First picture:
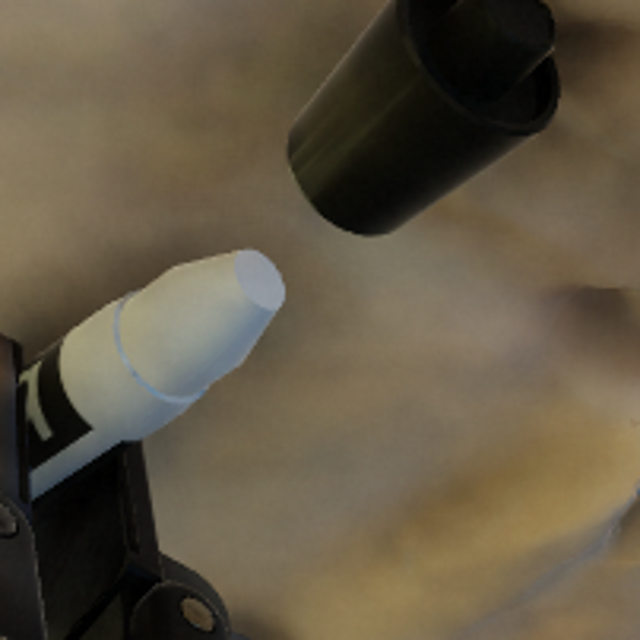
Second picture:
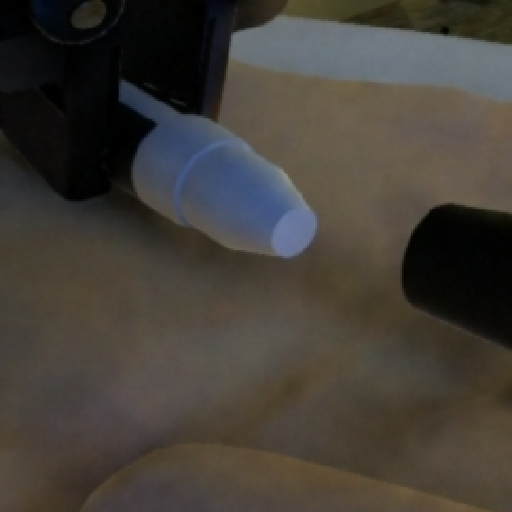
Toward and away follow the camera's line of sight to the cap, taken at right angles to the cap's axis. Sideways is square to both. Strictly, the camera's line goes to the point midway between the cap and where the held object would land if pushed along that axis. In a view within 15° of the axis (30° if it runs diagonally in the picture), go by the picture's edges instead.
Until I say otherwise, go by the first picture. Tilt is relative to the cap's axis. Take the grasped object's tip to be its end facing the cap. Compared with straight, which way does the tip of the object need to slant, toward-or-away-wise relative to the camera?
Toward the camera
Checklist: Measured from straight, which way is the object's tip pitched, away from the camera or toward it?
The tip is pitched 10° away from the camera.
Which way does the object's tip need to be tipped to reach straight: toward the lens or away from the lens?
Toward the lens, by 10°.
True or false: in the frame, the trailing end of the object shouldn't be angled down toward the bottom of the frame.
False
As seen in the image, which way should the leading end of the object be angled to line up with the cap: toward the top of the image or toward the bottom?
top
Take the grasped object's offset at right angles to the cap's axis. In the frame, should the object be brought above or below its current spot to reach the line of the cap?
Above
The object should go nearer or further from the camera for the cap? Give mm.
Nearer, 2.3 mm.
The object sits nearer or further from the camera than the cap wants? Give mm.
Further, 2.3 mm.
